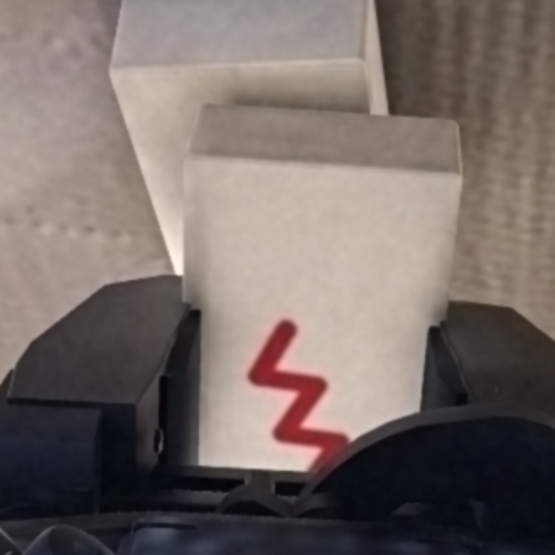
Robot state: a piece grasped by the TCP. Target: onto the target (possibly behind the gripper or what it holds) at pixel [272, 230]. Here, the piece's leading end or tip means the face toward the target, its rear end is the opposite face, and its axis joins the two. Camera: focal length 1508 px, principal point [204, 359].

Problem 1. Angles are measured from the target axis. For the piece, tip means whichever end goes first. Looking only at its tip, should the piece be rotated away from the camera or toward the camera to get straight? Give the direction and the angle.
Toward the camera, 26.2°
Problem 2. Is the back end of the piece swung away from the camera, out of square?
No
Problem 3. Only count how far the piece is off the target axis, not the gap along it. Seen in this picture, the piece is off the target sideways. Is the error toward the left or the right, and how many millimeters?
Toward the right, 6.3 mm
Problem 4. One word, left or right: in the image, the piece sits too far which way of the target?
right
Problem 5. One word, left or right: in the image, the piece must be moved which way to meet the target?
left
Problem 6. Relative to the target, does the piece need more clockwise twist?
No.
